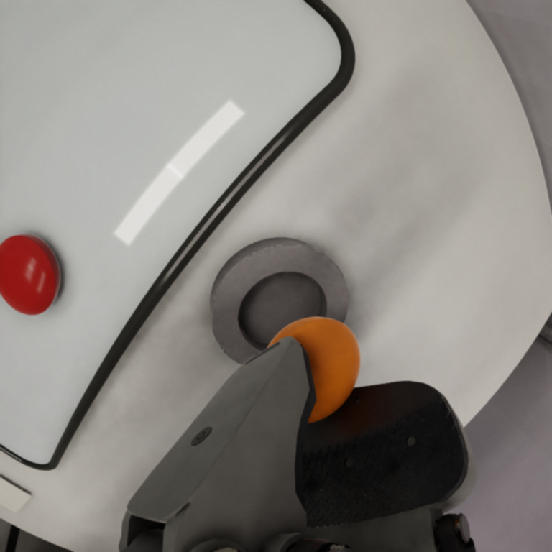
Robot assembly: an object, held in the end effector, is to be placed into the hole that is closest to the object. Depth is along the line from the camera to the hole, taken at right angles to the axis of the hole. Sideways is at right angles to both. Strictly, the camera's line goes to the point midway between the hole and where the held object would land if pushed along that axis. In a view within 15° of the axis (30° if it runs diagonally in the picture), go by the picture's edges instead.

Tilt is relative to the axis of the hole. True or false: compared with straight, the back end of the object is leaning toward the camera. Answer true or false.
true
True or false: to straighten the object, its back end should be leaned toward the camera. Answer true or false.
false
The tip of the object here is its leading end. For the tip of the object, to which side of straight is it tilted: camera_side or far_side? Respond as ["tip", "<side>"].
["tip", "far_side"]
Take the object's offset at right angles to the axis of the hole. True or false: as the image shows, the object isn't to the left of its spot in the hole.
False
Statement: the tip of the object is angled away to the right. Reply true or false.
false
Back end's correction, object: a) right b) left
b
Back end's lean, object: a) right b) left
a
